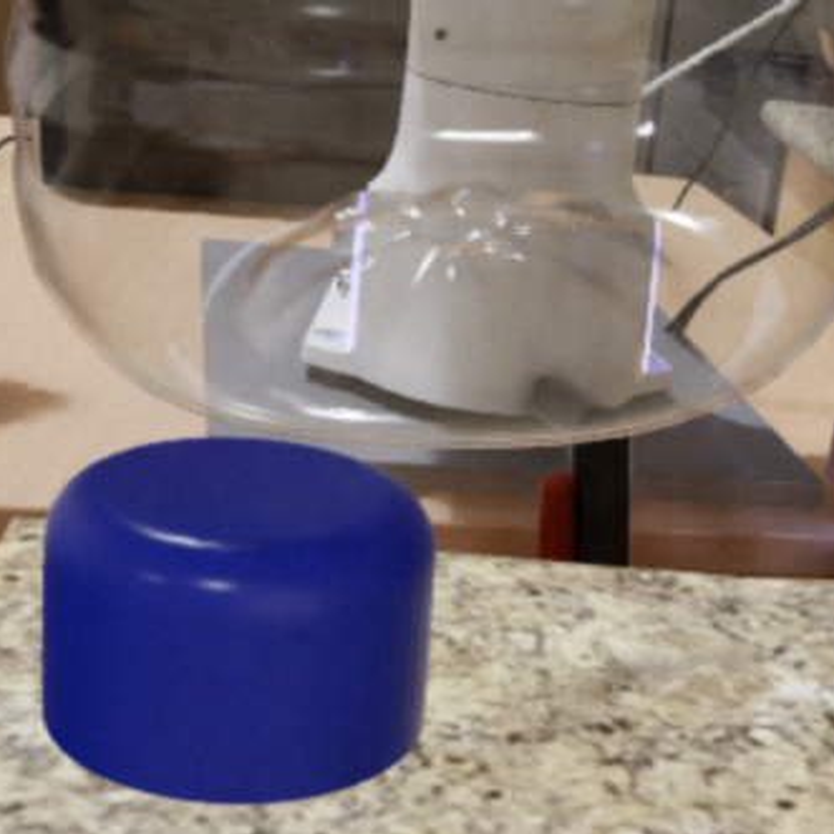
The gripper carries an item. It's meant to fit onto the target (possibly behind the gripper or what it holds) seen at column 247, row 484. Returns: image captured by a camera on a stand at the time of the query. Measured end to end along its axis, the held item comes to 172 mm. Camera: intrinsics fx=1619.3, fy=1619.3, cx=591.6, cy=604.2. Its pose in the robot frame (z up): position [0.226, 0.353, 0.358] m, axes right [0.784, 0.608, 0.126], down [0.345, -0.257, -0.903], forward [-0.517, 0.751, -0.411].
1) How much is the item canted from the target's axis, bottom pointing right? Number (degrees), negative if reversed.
7.5
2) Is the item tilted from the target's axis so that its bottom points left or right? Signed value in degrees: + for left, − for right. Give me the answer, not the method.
-7.5
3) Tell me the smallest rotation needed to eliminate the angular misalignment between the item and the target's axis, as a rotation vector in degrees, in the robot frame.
[-12, -2, 0]
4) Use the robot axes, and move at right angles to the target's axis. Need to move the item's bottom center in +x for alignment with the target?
No
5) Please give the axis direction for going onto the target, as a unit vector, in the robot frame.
[0.00, 0.00, -1.00]
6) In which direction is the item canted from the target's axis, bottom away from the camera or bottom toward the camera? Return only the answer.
Away
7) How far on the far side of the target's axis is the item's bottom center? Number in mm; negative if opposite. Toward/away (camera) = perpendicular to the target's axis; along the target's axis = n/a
6.9
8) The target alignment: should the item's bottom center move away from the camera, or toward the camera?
Toward
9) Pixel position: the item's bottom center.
(463, 305)
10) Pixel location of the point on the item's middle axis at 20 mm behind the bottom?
(455, 54)
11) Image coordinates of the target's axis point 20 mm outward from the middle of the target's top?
(257, 232)
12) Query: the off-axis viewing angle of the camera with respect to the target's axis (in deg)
68.8°
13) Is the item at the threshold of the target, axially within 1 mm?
No
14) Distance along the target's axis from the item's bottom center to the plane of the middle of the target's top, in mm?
14.3 mm
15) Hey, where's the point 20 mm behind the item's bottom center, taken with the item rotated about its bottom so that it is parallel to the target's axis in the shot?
(488, 46)
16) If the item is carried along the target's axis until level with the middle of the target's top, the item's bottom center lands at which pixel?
(448, 470)
